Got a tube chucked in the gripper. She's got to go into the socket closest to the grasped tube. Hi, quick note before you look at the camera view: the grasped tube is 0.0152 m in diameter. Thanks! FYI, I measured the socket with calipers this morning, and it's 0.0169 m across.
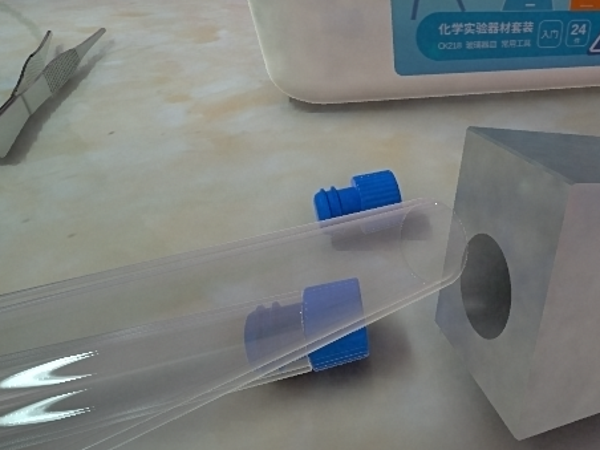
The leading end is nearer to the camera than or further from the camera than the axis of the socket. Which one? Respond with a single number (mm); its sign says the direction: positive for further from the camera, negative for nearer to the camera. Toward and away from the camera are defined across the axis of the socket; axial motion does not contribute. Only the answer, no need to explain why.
4.4

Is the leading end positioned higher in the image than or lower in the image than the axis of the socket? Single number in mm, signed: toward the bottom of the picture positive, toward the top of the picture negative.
-7.8

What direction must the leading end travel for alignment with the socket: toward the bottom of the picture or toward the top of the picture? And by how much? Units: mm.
down, 7.8 mm

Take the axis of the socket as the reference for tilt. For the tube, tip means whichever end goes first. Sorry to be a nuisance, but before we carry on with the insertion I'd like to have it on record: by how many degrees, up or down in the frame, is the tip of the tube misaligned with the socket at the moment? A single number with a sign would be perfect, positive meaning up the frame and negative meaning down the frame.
+12°

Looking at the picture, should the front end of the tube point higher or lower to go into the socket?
lower

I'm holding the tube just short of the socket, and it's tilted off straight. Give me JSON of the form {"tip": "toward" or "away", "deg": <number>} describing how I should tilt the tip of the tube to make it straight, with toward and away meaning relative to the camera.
{"tip": "toward", "deg": 25}
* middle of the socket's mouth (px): [483, 285]
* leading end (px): [431, 242]
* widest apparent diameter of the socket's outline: 106 px
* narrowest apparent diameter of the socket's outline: 50 px
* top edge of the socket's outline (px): [479, 233]
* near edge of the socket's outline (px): [511, 284]
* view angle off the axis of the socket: 61°
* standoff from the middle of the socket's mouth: 6.9 mm
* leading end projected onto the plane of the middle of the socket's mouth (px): [467, 239]
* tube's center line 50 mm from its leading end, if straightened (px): [7, 270]
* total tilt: 28°
